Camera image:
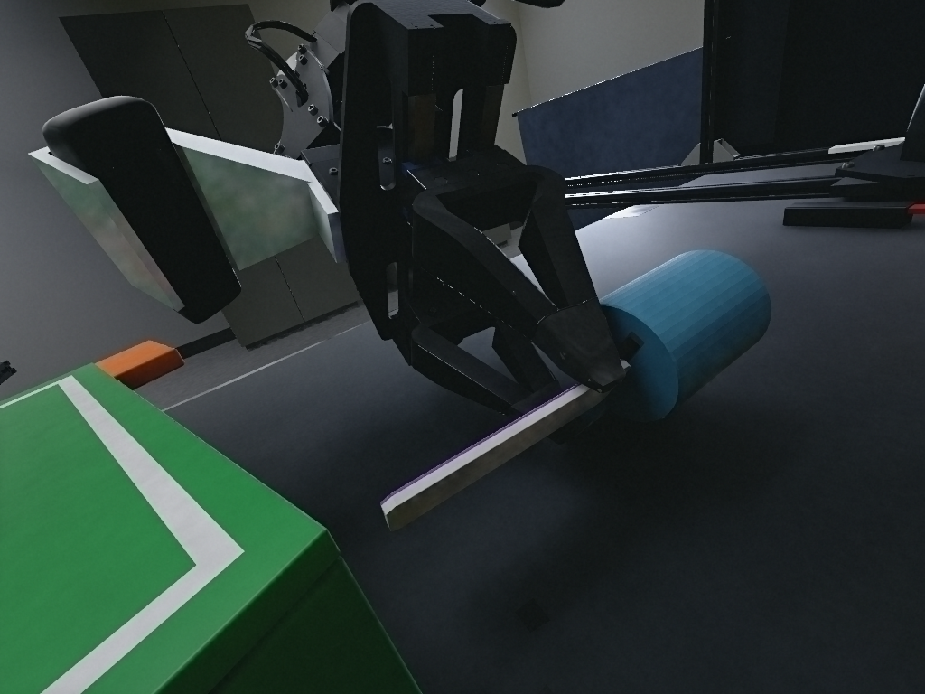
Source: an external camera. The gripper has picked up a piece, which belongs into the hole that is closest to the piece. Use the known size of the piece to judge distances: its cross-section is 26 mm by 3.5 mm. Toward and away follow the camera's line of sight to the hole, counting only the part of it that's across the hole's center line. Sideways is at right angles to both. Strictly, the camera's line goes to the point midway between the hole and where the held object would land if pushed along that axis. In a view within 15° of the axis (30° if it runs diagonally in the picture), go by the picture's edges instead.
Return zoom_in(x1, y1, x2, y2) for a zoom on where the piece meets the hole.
zoom_in(280, 190, 690, 600)
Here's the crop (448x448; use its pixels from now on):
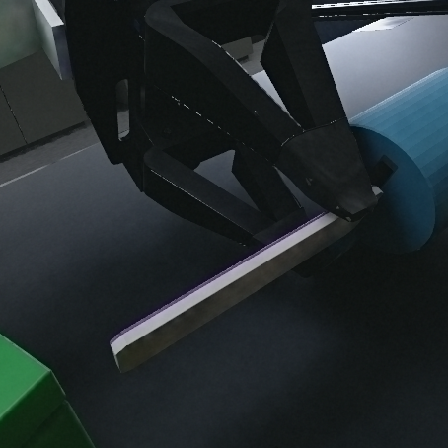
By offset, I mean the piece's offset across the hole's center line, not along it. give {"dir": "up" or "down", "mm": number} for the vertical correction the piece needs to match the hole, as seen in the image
{"dir": "up", "mm": 3}
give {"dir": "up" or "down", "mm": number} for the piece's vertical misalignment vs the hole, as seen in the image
{"dir": "down", "mm": 3}
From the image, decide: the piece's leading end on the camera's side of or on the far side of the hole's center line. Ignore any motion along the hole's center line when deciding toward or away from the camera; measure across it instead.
far side
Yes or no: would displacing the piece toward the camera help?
Yes
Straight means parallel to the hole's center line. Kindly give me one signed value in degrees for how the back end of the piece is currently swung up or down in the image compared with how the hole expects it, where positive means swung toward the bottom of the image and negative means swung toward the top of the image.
-3°
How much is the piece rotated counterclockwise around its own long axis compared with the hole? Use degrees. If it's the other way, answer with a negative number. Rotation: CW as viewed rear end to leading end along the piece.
0
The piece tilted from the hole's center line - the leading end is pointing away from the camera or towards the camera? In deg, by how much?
towards, 1°
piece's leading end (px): (364, 207)
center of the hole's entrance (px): (366, 191)
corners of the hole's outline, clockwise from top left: (381, 159), (393, 171), (354, 218), (344, 208)
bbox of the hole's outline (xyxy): [344, 159, 393, 218]
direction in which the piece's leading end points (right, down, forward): [0.84, -0.39, 0.37]
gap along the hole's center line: 1 mm
